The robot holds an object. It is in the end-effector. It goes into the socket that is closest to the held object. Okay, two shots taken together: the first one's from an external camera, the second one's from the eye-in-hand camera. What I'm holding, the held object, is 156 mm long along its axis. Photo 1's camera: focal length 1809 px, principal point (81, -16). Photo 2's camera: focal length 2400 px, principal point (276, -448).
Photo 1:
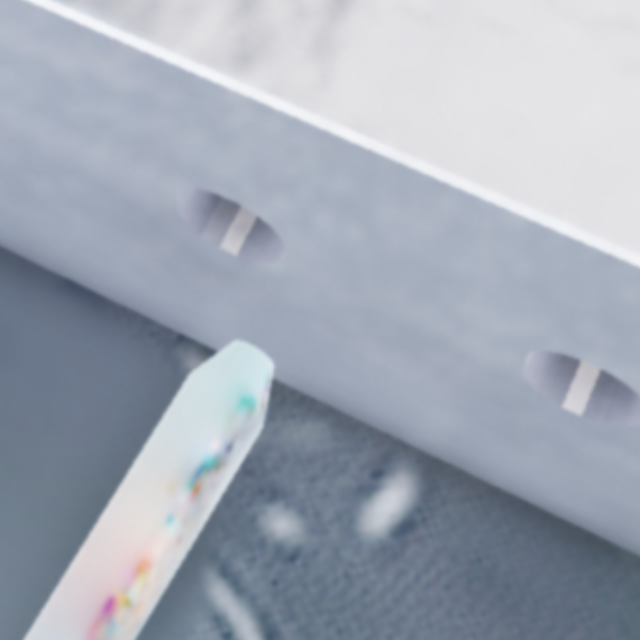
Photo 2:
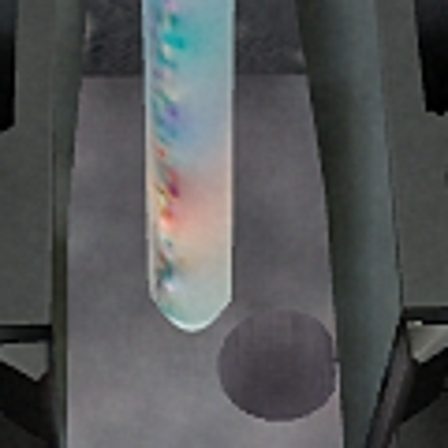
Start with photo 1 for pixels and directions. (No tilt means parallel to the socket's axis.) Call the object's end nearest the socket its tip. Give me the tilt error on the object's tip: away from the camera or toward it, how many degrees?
Away from the camera, 2°

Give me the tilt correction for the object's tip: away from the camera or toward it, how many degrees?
Toward the camera, 2°

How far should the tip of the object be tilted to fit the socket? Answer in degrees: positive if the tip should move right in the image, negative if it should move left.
-4°

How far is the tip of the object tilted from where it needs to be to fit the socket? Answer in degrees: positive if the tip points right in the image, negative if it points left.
+4°

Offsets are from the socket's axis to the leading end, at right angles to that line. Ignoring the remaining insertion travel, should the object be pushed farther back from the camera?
Yes.

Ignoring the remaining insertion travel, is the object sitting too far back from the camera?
No.

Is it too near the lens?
Yes

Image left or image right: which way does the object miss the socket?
Image right

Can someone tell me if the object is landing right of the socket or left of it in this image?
It's landing right of it.

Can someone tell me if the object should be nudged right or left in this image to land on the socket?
It should be nudged left.
